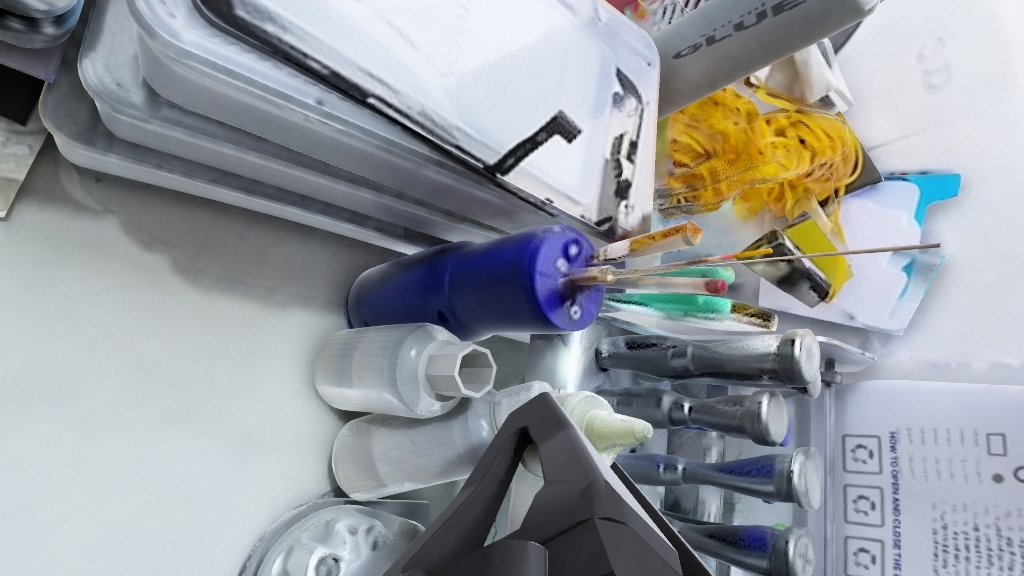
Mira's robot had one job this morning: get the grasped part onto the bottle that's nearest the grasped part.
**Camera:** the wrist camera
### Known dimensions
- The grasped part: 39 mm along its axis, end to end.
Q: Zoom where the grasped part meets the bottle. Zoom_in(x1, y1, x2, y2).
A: zoom_in(360, 296, 640, 576)
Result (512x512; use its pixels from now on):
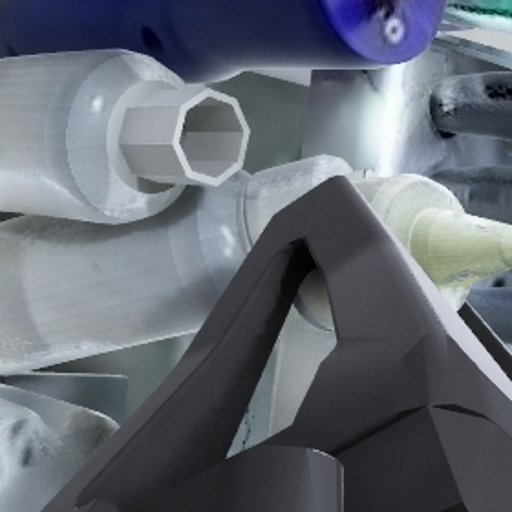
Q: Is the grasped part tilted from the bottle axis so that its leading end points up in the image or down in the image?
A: Down
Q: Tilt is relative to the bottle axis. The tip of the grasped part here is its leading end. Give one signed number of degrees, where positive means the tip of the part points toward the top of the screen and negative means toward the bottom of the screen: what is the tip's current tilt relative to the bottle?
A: -9
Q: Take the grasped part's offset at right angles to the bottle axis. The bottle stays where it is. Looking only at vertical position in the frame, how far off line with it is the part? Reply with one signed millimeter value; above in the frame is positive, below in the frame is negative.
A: -19.3 mm
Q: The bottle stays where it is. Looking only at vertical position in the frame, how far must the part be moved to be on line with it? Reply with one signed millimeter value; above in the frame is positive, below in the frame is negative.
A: +19.3 mm
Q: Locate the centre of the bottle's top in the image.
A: (211, 137)
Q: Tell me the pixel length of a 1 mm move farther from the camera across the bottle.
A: 4.3
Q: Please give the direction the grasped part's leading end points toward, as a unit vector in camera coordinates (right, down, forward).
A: [-0.64, 0.25, 0.72]
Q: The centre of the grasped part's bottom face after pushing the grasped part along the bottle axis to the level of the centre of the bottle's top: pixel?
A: (214, 243)
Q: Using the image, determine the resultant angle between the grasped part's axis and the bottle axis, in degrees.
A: 9
